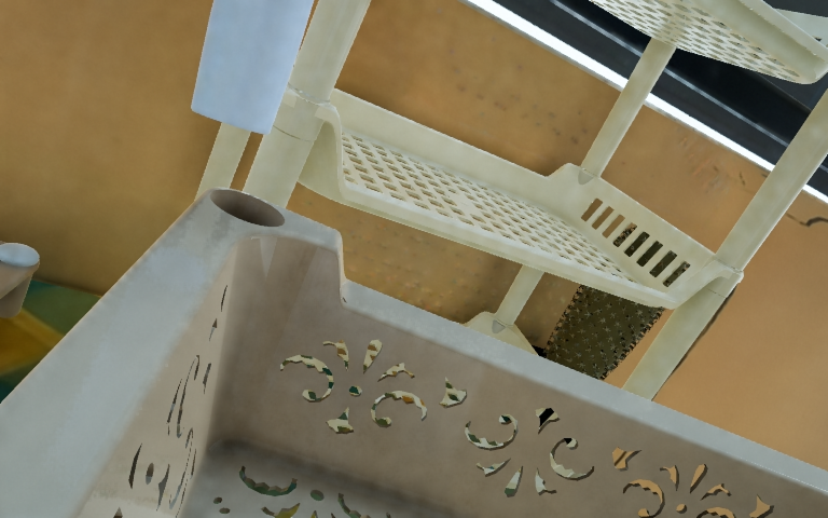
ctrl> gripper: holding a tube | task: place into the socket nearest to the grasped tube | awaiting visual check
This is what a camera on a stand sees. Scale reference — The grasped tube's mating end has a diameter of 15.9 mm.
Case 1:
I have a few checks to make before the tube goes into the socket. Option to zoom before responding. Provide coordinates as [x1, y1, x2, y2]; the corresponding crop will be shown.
[60, 10, 350, 300]
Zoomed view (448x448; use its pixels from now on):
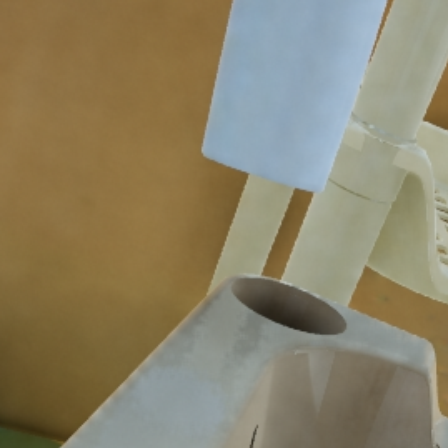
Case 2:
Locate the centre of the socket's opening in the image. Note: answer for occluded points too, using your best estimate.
[290, 306]
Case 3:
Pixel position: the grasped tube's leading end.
[263, 173]
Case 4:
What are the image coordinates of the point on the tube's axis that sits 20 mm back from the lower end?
[307, 14]
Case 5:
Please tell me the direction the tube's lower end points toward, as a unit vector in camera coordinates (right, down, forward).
[-0.32, 0.93, 0.18]
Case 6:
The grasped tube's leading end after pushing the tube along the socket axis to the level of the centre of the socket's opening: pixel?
[219, 292]
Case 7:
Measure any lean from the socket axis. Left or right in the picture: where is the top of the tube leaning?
Left
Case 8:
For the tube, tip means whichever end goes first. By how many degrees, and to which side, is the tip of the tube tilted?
5° to the right
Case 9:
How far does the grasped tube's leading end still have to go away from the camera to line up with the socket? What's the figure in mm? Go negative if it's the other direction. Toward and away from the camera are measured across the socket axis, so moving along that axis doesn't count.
4.5
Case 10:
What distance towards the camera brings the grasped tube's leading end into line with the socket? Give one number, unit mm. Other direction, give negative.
-4.5
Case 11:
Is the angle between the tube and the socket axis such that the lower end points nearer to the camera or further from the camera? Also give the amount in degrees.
nearer, 10°
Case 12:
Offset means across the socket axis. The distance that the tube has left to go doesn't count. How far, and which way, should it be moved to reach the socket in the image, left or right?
9.1 mm right
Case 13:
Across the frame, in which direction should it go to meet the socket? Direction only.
right
